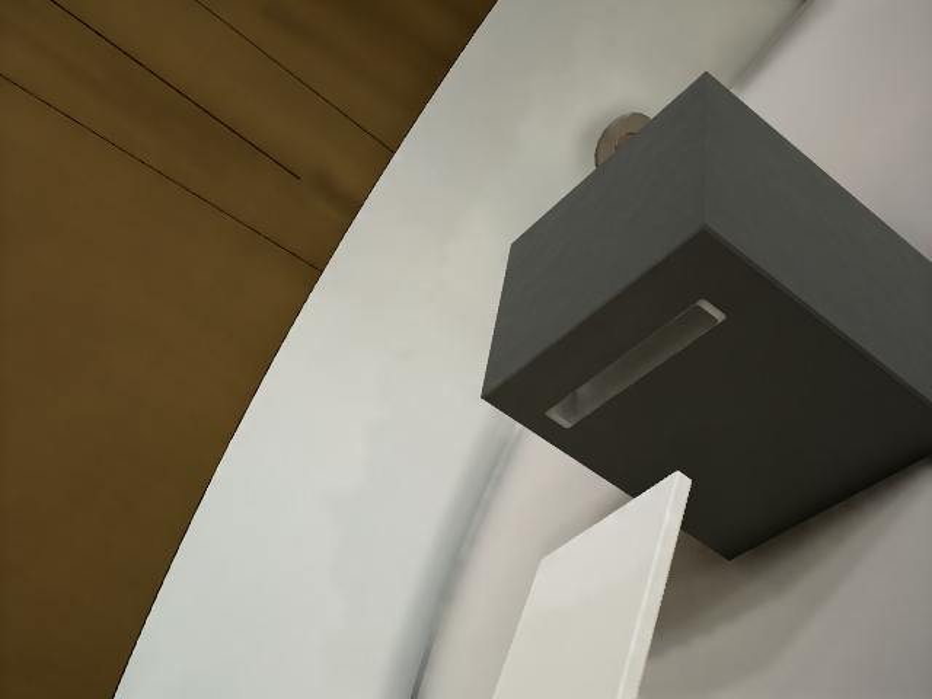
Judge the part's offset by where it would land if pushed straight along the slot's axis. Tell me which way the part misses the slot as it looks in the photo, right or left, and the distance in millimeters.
Left, 1.1 millimeters
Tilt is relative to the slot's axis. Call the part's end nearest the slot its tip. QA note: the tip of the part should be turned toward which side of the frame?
Left
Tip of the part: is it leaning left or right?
Right.
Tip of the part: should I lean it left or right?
Left.
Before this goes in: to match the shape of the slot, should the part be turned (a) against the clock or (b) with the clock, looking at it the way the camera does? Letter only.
b
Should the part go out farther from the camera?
Yes
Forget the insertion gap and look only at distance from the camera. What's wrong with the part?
Too close to the camera.
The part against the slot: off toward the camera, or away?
toward the camera
